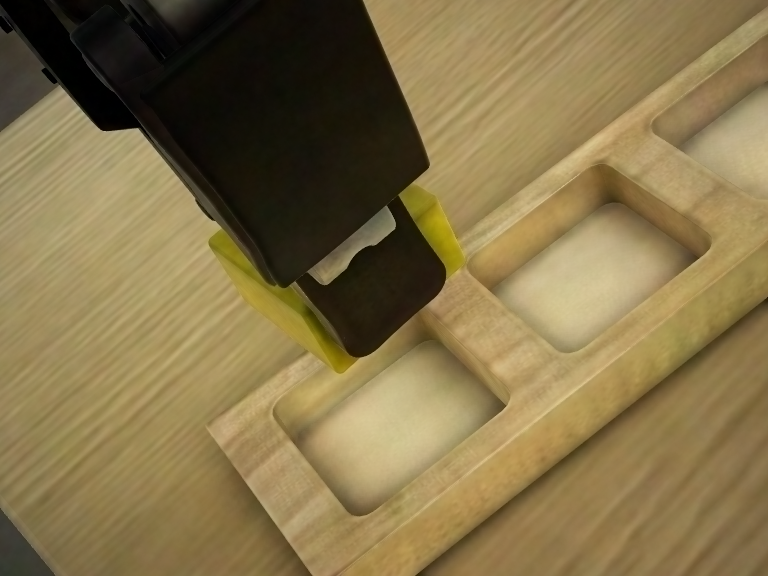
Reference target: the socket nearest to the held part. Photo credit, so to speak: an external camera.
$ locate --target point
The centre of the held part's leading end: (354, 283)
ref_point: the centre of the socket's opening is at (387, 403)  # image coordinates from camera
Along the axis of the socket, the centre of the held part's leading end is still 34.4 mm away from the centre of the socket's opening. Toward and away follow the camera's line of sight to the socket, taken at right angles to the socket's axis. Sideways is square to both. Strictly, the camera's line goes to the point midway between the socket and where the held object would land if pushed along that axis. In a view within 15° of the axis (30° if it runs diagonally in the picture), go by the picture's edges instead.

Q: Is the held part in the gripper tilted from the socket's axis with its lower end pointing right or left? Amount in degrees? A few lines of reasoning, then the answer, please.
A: Lower end at (354, 283)
10 mm back along its center line: (333, 246)
If it were straight, that would be at (332, 245)
The difference has a component of 0.3 px right
At about 5.72 px/mm, that's 0.3 / 5.72 = 0.1 mm
Its upper end leans asin(0.1 / 10) = 1° that way, so its lower end points left
Final answer: left, 1°
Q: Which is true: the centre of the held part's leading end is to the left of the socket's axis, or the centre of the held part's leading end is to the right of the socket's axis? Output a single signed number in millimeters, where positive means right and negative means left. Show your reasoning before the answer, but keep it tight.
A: Lower end at (354, 283), socket at (387, 403)
Gap along the axis ≈ 34.4 mm
Pushed straight in, it lands at (419, 399)
Its miss has a component of 30.4 px right
Scale that way ≈ 5.1 px/mm
Offset = 30.4 / 5.1 = 6.0 mm
Final answer: 6.0
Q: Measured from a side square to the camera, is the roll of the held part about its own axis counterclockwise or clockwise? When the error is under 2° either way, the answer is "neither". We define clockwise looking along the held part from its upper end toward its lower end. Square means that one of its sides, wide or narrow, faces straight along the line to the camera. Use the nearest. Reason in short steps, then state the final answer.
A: Across its lower end, its midline runs from (290, 339) to (415, 229)
Square to the camera, that would run from (279, 325) to (428, 241)
So it's rolled about 18° counterclockwise
Final answer: counterclockwise
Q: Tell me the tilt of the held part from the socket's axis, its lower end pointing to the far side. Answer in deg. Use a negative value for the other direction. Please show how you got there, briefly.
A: Lower end at (354, 283)
10 mm back along its center line: (333, 246)
If it were straight, that would be at (332, 245)
The difference has a component of 0.7 px to the near side
At about 3.62 px/mm, that's 0.7 / 3.62 = 0.2 mm
Its upper end leans asin(0.2 / 10) = 1° that way, so its lower end points to the far side
Final answer: 1
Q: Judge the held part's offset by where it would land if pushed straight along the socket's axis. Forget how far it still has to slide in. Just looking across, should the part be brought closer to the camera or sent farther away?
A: farther away
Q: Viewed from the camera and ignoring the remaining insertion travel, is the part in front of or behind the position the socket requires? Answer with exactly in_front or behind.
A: in_front
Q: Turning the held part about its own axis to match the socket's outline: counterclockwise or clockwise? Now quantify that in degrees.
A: clockwise, 8°
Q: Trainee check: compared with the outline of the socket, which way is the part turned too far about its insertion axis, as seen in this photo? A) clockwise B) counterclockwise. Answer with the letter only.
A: B
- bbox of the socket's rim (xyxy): [265, 297, 520, 523]
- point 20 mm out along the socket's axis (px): (349, 339)
